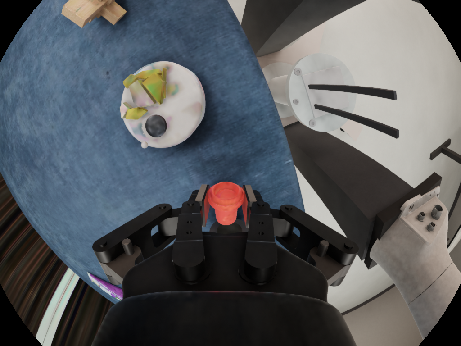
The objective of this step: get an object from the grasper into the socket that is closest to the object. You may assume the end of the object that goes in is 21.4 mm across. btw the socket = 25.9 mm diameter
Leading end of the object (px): [226, 218]
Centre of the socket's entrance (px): [229, 230]
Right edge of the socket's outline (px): [242, 230]
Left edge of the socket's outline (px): [216, 230]
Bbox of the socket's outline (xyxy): [216, 222, 242, 239]
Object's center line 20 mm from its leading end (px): [226, 203]
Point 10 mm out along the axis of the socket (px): [229, 223]
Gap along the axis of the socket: 16.6 mm
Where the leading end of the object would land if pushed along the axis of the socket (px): [226, 230]
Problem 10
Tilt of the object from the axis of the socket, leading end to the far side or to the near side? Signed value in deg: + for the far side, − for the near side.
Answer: 8
